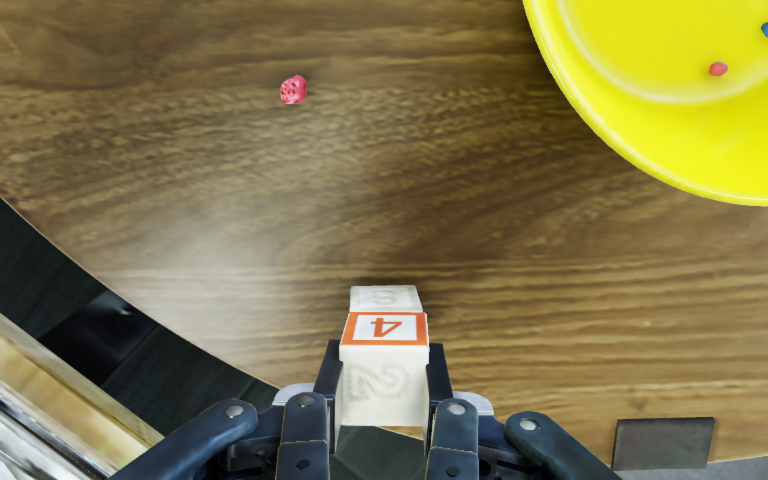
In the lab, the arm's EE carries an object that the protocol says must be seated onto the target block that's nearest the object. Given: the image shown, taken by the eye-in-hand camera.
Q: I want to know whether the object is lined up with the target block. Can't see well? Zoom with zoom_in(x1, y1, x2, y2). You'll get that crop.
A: zoom_in(310, 280, 450, 420)
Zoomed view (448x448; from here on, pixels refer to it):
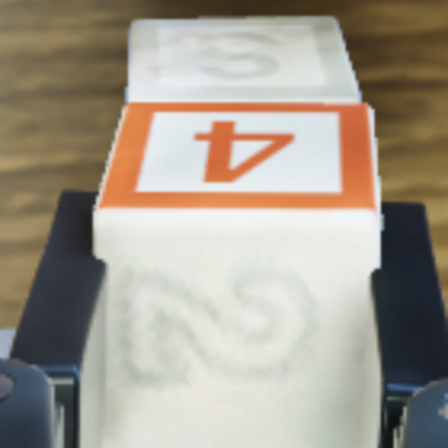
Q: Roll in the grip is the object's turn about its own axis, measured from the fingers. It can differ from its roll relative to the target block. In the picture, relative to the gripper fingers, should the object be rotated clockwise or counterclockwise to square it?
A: It should be rotated clockwise.
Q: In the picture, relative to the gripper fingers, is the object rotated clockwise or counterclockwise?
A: It's rotated counterclockwise.
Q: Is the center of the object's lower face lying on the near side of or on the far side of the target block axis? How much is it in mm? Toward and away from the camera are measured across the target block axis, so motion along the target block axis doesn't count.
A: Near side, 0.3 mm
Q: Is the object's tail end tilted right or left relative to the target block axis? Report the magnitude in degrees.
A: Left, 5 degrees
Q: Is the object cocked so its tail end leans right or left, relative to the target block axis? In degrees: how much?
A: Left, 5 degrees
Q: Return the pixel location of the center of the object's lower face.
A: [246, 216]
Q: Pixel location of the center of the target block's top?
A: [244, 209]
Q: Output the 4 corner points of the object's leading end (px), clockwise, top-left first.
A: [123, 95], [372, 100], [366, 333], [126, 327]
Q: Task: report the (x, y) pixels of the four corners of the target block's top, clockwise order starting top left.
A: [124, 101], [363, 96], [360, 313], [128, 320]
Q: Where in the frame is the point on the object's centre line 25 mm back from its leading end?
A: [239, 319]
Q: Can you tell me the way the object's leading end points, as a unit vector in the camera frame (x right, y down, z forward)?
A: [0.04, -0.24, 0.97]
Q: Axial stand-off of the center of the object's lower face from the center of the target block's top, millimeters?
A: 2.4 mm
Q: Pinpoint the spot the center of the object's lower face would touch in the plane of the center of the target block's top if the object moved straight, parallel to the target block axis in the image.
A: [245, 207]
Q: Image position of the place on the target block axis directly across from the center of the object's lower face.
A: [245, 218]
